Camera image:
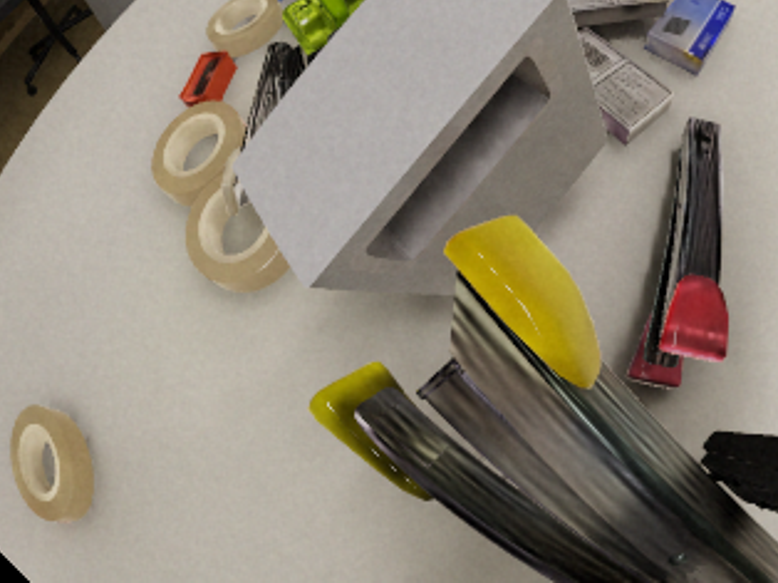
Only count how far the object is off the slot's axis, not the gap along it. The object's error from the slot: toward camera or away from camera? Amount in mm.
Toward camera, 10 mm.

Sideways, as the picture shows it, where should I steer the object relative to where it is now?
Further right

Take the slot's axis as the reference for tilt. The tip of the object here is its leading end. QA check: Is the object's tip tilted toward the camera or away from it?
The tip is tilted 8.4° toward the camera.

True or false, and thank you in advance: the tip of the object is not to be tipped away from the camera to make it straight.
False
